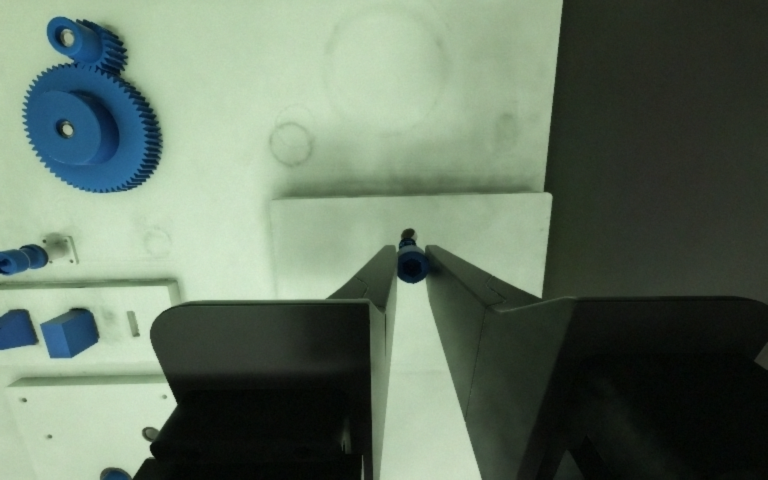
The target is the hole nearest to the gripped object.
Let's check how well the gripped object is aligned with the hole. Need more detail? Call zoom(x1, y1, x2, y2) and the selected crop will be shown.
zoom(350, 190, 450, 290)
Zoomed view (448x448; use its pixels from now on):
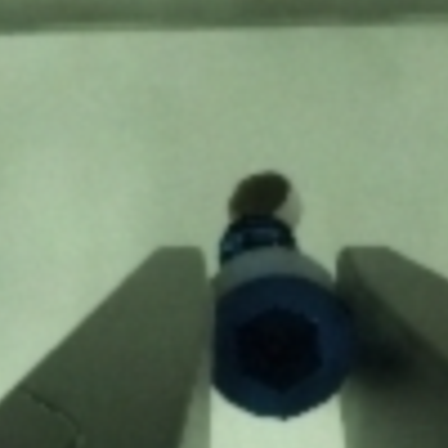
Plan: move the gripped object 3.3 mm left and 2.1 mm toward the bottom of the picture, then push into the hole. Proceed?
No. That move goes the wrong way. Move the gripped object 3.3 mm right and 2.1 mm toward the bottom of the picture. Then guide it straight in.
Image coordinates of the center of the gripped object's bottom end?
[257, 249]
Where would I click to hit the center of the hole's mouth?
[265, 208]
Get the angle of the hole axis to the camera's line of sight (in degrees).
14
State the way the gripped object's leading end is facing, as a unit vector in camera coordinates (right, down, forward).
[0.02, -0.26, 0.96]
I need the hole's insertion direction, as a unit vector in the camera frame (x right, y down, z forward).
[0.00, -0.23, 0.97]
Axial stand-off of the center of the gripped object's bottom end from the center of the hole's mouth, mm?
Unclear from nearly end-on: probably 20 to 37 mm. A look from the side would help.
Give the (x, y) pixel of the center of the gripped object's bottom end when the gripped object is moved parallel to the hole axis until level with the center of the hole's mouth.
[238, 191]
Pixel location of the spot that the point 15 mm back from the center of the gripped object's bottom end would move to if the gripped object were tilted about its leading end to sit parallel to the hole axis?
[271, 291]
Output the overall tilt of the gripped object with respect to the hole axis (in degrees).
2
